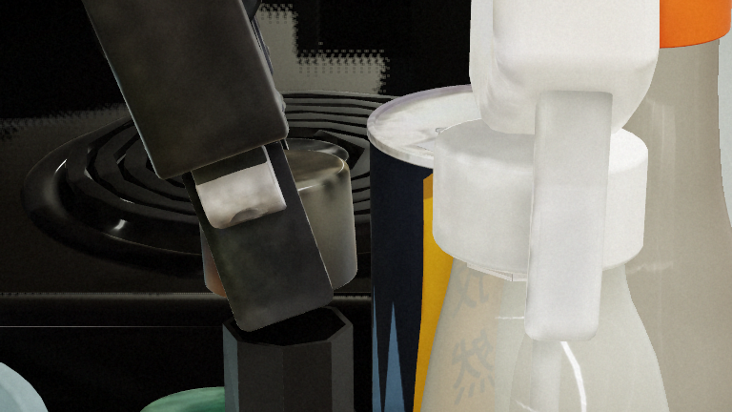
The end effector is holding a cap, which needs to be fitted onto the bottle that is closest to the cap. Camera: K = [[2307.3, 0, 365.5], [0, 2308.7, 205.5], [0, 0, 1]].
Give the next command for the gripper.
Tilt the cap's rear end 3° right, pivoting on its lower end. Move the cap 0.008 m toward the camera. Then slide it straight on.
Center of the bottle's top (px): (286, 324)
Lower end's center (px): (281, 277)
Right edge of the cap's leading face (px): (358, 272)
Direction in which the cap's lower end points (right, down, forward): [0.06, 0.95, 0.31]
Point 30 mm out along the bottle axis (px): (284, 193)
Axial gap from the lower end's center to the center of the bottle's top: 0.008 m
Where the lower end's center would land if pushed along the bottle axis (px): (282, 310)
